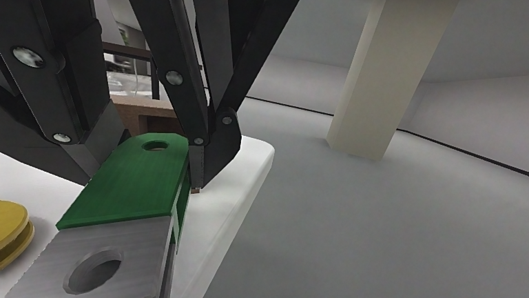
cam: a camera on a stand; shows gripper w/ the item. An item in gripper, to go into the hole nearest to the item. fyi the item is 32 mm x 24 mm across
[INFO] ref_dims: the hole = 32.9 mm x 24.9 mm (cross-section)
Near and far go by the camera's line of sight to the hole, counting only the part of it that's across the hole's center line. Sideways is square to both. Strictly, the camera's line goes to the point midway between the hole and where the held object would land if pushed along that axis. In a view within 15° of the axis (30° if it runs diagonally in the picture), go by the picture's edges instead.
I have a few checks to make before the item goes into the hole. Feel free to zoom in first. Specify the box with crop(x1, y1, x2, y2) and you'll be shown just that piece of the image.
crop(20, 0, 310, 290)
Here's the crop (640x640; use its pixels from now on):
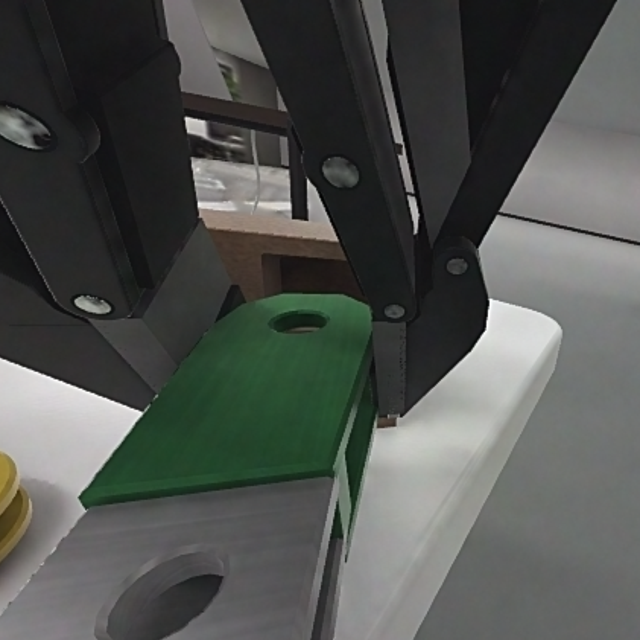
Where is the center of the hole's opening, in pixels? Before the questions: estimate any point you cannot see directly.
[325, 295]
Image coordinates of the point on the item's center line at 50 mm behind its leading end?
[258, 483]
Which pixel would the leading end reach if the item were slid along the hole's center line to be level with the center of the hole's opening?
[329, 303]
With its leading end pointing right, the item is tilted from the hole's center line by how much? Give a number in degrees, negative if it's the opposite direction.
+3
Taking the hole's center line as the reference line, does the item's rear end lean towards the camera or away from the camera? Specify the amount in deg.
Away, 6°
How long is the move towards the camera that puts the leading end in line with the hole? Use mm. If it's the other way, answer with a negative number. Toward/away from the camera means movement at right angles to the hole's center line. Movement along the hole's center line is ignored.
+2
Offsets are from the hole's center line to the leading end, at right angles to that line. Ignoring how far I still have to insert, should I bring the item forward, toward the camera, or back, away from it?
I should bring it forward.
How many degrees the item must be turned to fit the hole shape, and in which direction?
4° clockwise
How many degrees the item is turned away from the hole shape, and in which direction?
4° counterclockwise
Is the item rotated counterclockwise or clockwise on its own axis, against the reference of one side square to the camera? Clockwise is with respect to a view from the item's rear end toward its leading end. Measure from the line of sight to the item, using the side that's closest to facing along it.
Counterclockwise
